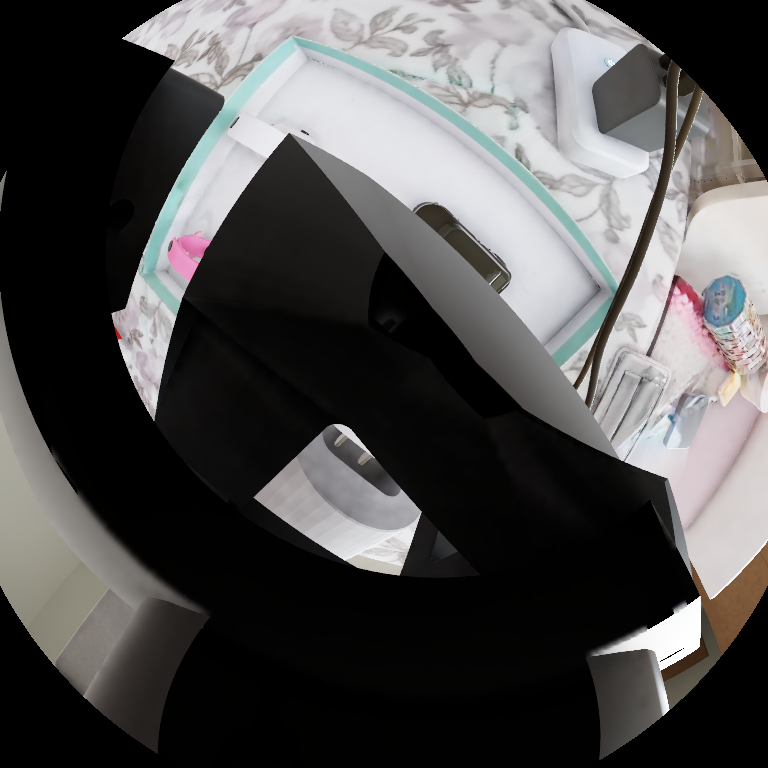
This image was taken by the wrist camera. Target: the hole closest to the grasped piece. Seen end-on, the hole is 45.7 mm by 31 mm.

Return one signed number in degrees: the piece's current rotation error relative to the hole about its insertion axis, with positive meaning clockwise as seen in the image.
-2
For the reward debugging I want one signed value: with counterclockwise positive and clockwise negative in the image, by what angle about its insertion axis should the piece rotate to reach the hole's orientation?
-2°
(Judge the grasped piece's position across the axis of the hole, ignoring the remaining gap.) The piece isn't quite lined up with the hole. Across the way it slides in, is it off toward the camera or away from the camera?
toward
